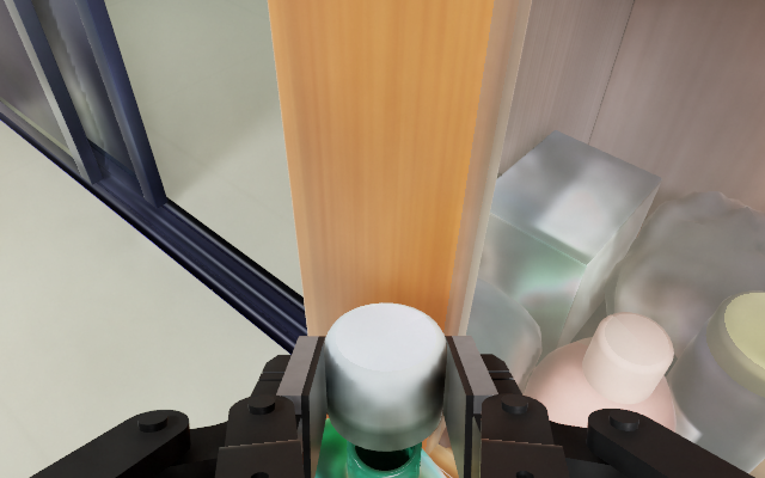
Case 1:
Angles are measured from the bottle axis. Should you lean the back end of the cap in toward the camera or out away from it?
toward
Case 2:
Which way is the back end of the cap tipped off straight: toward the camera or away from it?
The back end is tipped away from the camera.
